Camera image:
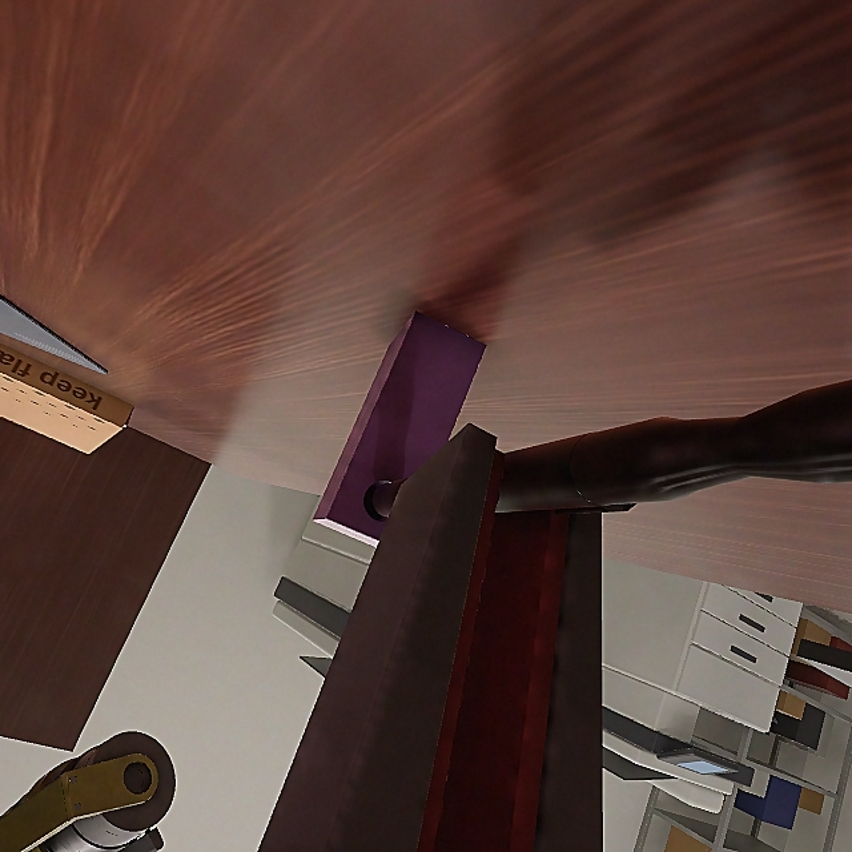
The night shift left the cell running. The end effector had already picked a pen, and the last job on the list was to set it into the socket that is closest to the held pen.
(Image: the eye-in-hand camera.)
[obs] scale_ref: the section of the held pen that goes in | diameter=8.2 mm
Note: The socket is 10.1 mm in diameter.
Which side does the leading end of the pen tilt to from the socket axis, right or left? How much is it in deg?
Left, 6°
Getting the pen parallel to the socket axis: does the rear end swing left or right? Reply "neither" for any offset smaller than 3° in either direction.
Left
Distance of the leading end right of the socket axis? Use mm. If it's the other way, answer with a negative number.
0.2
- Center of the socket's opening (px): (384, 501)
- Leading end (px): (387, 500)
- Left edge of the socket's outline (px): (363, 501)
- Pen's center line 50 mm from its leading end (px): (472, 487)
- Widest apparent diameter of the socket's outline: 41 px
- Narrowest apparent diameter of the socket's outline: 40 px
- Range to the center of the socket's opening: 16.8 cm
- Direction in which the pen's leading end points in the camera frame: [-0.34, 0.15, 0.93]
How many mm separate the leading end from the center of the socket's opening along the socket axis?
Hard to tell from nearly end-on: roughly 0 to 11 mm. A look from the side would help.
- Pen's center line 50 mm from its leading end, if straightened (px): (445, 488)
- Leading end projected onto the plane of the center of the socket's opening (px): (385, 500)
